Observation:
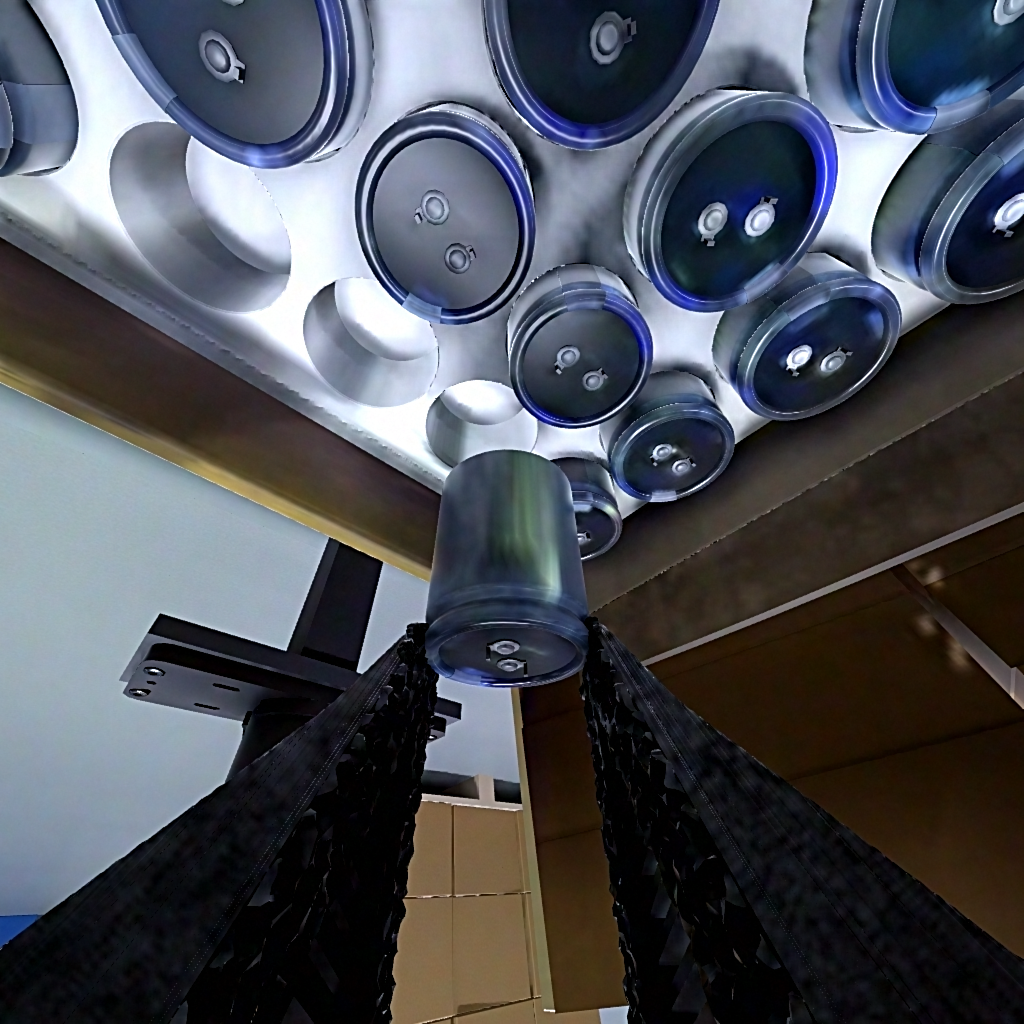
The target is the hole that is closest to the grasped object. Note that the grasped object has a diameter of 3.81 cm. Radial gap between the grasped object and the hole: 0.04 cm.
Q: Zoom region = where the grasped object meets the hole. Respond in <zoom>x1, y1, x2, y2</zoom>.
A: <zoom>300, 290, 690, 680</zoom>
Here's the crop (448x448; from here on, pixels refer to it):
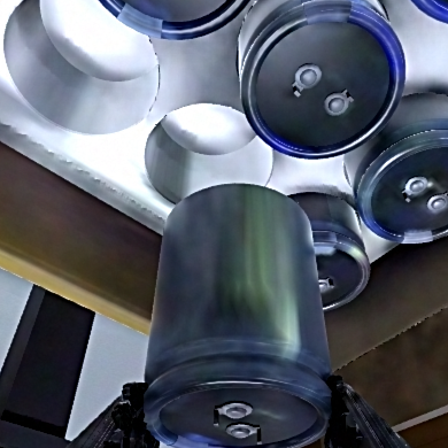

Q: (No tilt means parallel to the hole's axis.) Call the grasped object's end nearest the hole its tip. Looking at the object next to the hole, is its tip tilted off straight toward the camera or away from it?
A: Its tip is tilted off toward the camera.

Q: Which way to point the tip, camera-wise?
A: Away from the camera.

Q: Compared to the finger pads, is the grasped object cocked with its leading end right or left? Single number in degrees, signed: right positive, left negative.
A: 0

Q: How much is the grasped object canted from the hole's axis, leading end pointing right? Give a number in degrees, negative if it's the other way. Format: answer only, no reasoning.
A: 0

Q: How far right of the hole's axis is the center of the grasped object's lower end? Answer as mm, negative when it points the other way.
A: 8.5

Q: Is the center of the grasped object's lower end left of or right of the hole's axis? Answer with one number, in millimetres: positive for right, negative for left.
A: 8.5

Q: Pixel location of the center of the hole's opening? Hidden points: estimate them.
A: (208, 163)

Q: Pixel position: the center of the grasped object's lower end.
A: (237, 236)

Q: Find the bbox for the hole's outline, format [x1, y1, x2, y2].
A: [143, 104, 272, 212]

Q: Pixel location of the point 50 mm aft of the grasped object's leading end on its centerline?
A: (238, 425)

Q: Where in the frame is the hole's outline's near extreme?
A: (208, 104)

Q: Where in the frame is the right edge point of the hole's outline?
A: (273, 165)

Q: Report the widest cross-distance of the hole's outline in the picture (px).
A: 129 px

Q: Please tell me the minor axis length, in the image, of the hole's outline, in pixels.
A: 107 px

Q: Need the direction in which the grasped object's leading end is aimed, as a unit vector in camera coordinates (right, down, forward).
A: [-0.01, -0.76, 0.65]

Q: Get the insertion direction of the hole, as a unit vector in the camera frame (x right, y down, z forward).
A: [-0.02, -0.71, 0.70]

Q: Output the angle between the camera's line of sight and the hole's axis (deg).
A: 35°

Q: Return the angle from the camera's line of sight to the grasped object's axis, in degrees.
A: 47°

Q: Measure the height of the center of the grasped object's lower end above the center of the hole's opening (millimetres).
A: 32.3 mm

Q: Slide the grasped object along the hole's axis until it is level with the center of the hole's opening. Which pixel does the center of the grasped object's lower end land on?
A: (236, 164)

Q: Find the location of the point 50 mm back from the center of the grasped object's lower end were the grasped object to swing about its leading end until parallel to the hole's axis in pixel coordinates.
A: (240, 418)
